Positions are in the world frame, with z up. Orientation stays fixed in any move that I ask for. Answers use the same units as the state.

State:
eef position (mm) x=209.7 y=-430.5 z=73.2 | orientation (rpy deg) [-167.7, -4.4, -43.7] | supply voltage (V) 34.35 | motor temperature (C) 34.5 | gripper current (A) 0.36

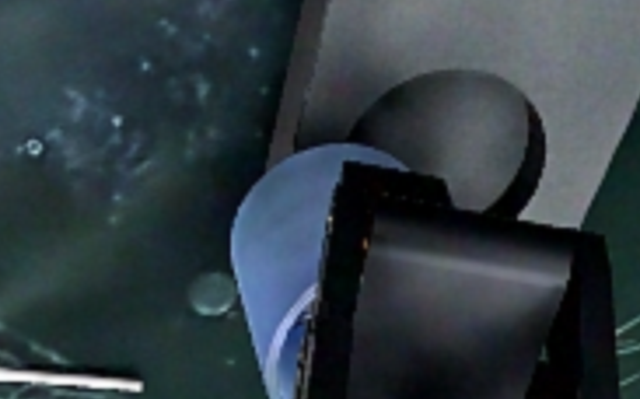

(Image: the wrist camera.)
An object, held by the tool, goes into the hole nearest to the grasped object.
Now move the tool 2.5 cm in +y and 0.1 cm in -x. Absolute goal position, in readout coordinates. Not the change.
x=208.7 y=-405.5 z=73.2
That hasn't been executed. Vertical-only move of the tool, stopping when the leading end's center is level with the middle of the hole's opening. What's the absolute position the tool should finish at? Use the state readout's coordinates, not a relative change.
x=209.7 y=-430.5 z=61.5
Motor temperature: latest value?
34.5 C
